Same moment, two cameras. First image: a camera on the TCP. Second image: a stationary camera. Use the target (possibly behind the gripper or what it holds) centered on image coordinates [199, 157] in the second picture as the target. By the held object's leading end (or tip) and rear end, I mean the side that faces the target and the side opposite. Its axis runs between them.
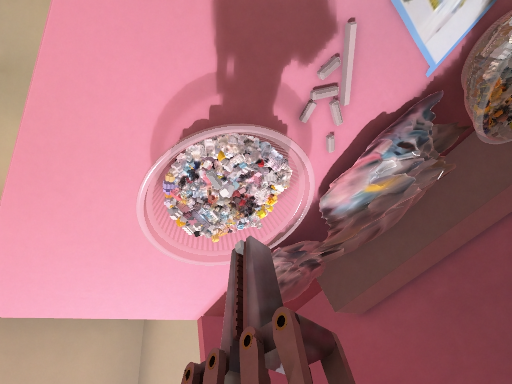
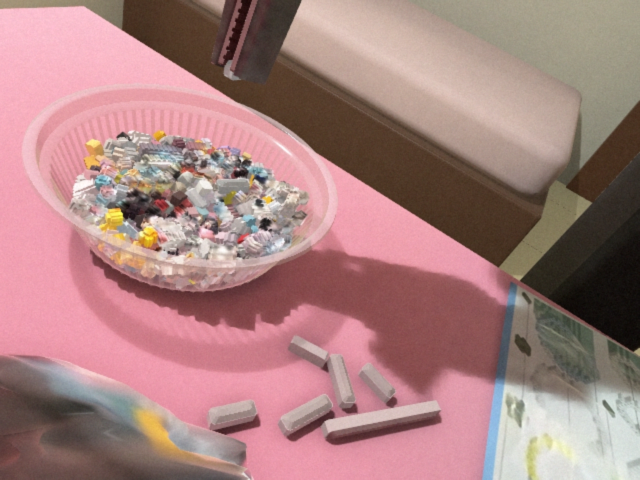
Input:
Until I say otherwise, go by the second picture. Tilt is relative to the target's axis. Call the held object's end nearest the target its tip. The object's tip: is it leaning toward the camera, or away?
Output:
toward
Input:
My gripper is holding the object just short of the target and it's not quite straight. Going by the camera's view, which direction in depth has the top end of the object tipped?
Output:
Away from the camera
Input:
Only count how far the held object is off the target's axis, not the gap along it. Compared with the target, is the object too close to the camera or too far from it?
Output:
Too far
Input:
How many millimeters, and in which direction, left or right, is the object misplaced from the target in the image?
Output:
11.3 mm, right
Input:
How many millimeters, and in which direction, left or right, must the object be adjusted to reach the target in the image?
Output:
11.3 mm, left
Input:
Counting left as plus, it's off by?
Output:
-11.3 mm
